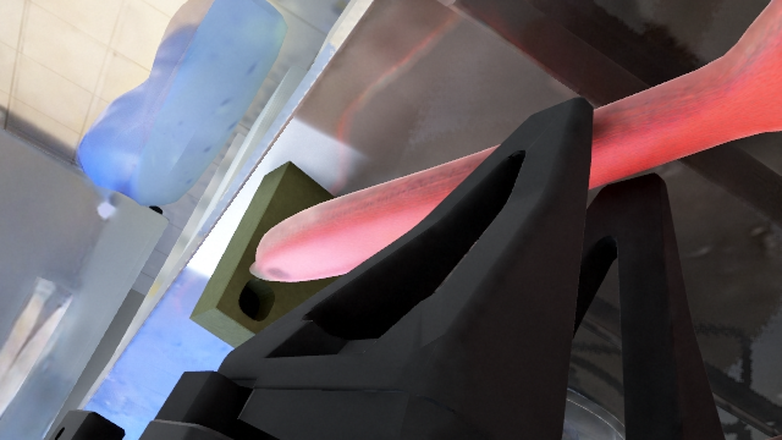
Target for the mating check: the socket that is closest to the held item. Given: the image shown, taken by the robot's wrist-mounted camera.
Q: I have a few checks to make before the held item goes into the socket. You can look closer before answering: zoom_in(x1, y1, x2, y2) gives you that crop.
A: zoom_in(170, 180, 350, 360)
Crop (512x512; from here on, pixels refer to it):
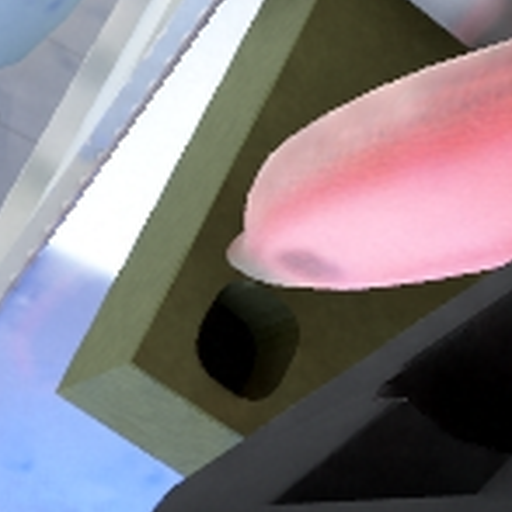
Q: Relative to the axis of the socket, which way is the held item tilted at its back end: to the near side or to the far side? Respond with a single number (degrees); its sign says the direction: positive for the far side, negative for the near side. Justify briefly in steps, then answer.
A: Leading end at (244, 254)
50 mm back along its center line: (451, 180)
If it were straight, that would be at (485, 148)
The difference has a component of 41.8 px to the near side
At about 7.05 px/mm, that's 41.8 / 7.05 = 5.9 mm
Its back end leans asin(5.9 / 50) = 7° that way, so its leading end points to the far side
Final answer: -7
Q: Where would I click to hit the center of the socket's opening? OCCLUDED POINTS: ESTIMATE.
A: (248, 339)
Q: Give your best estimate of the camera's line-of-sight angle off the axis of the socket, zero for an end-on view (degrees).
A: 34
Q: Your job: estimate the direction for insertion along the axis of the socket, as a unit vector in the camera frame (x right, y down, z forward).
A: [-0.65, 0.28, 0.71]
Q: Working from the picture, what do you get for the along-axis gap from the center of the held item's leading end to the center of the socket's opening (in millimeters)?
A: 3.1
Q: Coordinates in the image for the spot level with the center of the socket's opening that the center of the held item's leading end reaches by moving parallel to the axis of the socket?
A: (231, 259)
